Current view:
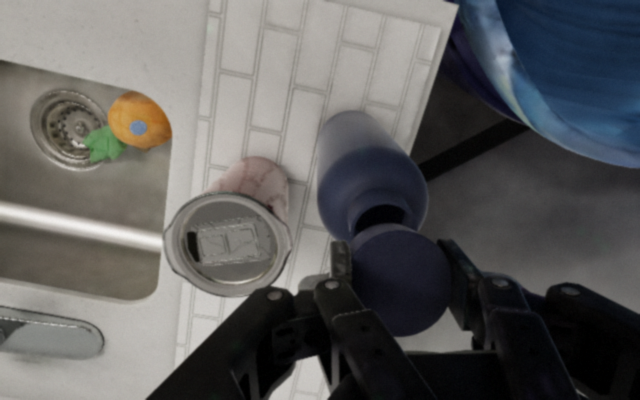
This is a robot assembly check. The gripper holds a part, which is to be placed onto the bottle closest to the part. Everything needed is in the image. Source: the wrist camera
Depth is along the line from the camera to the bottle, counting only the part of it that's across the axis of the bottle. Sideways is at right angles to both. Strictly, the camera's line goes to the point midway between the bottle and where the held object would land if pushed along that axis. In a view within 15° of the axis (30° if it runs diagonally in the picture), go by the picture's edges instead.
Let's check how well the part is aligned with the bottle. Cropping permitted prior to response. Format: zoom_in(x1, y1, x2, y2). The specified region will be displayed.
zoom_in(280, 150, 480, 350)
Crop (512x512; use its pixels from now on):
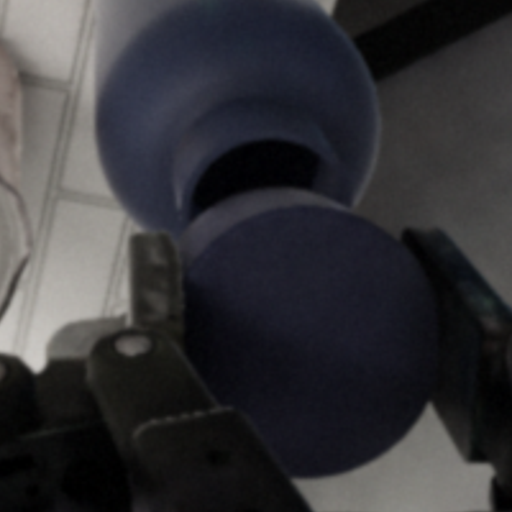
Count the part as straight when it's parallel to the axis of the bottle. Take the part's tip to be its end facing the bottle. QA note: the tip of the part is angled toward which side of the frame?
Left
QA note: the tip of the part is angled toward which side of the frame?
Left
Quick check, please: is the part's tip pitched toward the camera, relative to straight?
No
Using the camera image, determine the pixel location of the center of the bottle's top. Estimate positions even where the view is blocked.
[266, 210]
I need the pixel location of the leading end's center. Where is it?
[275, 303]
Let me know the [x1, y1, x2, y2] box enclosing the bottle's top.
[179, 129, 353, 285]
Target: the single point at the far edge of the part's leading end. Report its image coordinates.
[317, 412]
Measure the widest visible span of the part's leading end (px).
236
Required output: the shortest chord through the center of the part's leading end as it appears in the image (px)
232
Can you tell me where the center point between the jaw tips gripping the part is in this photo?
[281, 276]
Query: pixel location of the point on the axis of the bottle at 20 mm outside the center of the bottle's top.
[283, 255]
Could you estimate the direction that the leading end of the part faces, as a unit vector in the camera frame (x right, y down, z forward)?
[0.00, -0.05, 1.00]
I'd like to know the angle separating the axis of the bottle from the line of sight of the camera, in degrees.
27.5
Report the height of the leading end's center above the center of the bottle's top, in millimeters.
34.2
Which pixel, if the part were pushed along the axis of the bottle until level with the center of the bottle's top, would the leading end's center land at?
[247, 219]
